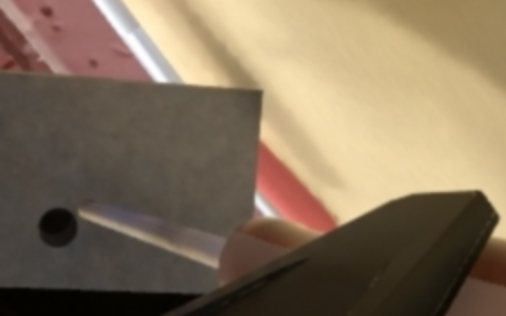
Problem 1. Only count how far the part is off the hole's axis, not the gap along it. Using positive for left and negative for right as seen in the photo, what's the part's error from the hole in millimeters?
-5 mm
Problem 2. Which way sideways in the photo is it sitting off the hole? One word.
right
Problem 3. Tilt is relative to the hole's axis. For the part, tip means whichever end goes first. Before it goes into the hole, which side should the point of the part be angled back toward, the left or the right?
It should be angled back toward the right.
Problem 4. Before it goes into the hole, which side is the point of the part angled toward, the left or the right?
It's angled toward the left.
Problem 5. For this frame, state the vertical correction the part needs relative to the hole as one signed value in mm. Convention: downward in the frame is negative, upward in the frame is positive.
-6 mm
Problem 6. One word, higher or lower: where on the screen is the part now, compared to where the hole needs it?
higher
